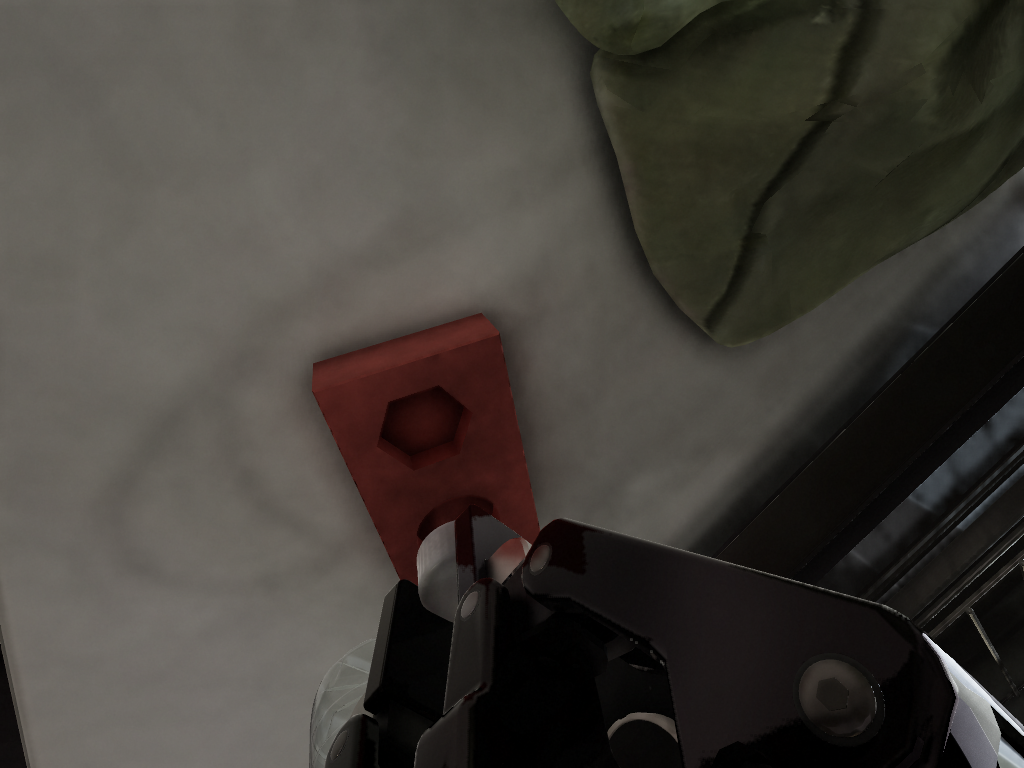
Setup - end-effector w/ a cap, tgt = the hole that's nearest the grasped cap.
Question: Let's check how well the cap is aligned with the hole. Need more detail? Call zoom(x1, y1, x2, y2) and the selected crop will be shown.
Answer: zoom(390, 420, 590, 620)
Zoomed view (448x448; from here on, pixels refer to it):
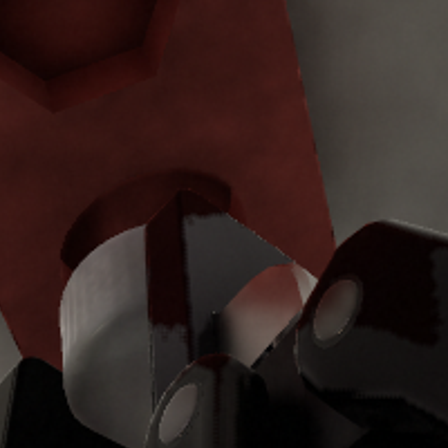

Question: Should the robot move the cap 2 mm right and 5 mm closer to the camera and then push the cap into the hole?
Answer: Not yet. That move goes the wrong way. Swing the cap's rear end 6.7 degrees right and 7.3 degrees farther from the camera, pivoting on its leading end. Move the cap 2 mm right and 5 mm farther from the camera. Then guide it straight in.

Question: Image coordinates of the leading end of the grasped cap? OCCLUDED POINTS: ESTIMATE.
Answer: (162, 306)

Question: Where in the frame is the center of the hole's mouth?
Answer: (156, 246)

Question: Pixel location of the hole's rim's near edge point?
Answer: (132, 177)

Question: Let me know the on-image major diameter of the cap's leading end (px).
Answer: 205

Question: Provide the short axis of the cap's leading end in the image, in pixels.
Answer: 160

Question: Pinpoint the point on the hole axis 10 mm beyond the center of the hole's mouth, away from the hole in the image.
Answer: (173, 295)

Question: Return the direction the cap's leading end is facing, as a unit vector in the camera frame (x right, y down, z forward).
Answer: [-0.20, -0.36, 0.91]

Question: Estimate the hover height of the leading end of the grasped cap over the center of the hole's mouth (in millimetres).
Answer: 16

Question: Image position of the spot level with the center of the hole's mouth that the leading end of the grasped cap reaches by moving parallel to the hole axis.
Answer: (136, 228)

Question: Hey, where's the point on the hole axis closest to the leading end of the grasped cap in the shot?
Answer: (183, 325)
